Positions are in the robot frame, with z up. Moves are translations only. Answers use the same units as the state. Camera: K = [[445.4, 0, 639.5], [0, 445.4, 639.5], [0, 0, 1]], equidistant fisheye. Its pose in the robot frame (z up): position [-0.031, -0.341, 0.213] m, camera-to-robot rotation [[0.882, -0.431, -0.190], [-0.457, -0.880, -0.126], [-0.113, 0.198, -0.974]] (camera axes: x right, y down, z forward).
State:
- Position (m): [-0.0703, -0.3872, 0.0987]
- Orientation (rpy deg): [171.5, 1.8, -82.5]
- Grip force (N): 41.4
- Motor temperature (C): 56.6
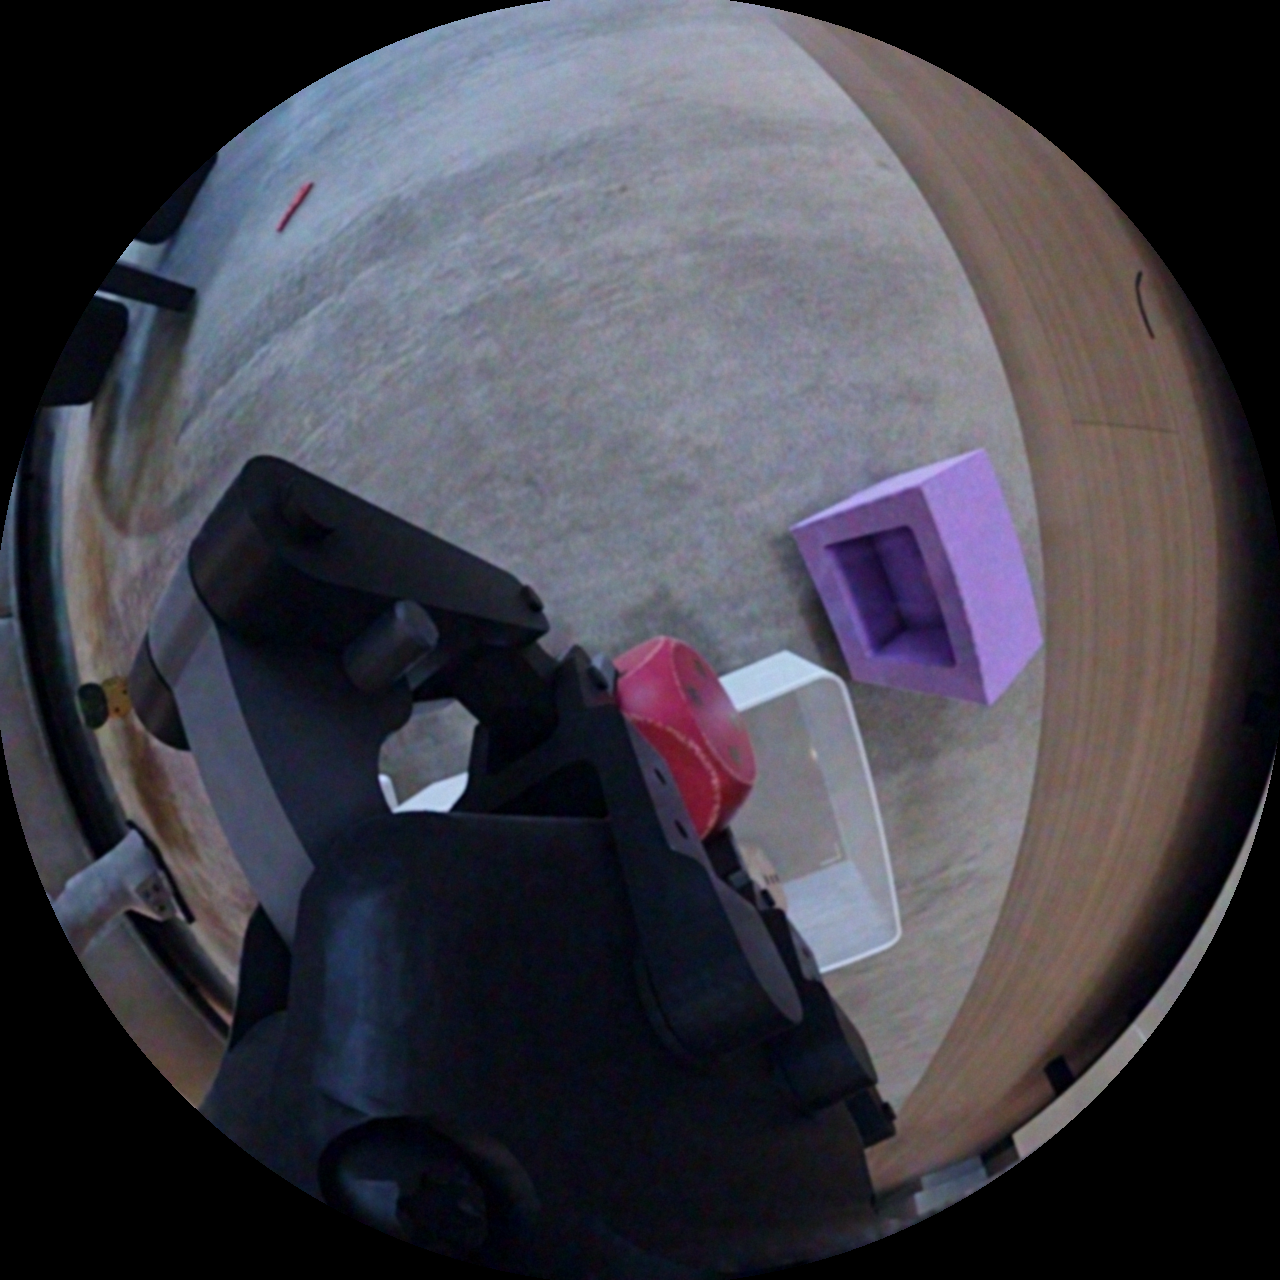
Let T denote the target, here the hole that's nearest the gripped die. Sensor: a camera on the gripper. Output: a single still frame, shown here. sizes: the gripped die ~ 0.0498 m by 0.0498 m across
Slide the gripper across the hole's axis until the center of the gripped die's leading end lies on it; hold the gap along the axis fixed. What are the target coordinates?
[-0.0755, -0.3934, 0.0842]
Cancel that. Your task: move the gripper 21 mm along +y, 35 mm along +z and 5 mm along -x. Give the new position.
[-0.0753, -0.3662, 0.1337]
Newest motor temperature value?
56.6 C
